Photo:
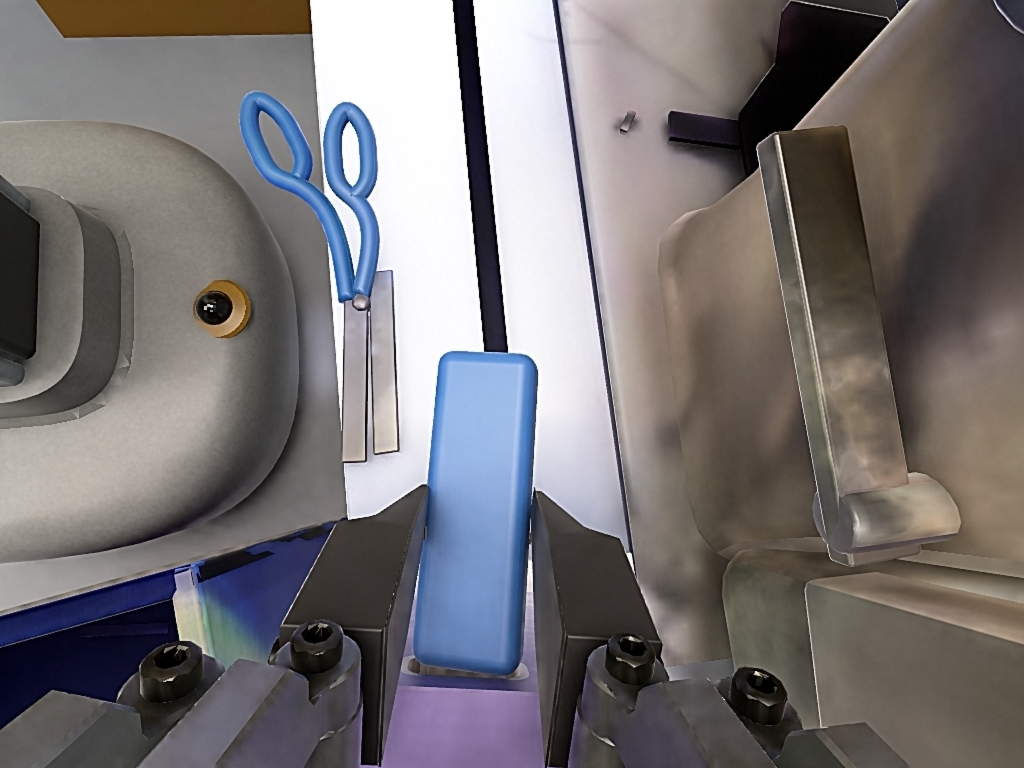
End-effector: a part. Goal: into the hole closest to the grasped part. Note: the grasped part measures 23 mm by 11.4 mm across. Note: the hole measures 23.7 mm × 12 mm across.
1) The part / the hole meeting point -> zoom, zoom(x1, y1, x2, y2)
zoom(150, 228, 690, 768)
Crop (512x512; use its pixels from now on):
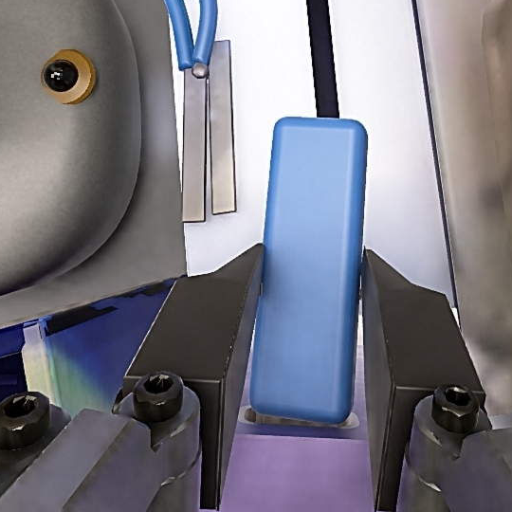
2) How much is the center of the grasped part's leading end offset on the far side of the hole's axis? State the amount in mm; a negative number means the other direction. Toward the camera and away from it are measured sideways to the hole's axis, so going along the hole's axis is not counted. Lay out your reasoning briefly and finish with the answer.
Leading end at [300, 417], hole at [297, 416]
Gap along the axis ≈ 0.3 mm
Pushed straight in, it lands at [300, 419]
Its miss has a component of 2.8 px nearer to the camera
Scale that way ≈ 1.44 px/mm
Offset = 2.8 / 1.44 = 1.9 mm
So: -1.9
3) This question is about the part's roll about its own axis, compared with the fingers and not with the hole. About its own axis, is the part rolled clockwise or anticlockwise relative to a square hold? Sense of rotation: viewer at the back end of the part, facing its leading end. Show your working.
Across its leading end, its midline runs from [254, 412] to [348, 423]
Square in the fingers, that would run from [252, 415] to [348, 420]
So it's rolled about 13° clockwise
So: Clockwise
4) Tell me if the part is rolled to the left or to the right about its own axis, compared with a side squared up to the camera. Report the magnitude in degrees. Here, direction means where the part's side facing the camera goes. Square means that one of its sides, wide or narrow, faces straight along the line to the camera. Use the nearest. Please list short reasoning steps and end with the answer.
Across its leading end, its midline runs from [254, 412] to [348, 423]
Square to the camera, that would run from [252, 415] to [348, 420]
So it's rolled about 12° to the left
So: 12° left
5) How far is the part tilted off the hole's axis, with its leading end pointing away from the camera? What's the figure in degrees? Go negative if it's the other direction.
-1
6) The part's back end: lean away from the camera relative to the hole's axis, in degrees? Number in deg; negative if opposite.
1
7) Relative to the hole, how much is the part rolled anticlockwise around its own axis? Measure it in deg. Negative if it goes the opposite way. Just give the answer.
-14
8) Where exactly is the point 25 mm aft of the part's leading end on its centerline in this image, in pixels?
[309, 300]
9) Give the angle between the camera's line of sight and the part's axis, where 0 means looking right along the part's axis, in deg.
75
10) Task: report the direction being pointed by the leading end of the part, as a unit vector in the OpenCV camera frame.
[-0.07, 0.98, -0.20]
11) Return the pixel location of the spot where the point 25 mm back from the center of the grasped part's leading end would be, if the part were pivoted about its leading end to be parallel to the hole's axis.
[310, 300]
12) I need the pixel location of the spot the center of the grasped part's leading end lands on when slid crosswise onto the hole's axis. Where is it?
[298, 414]
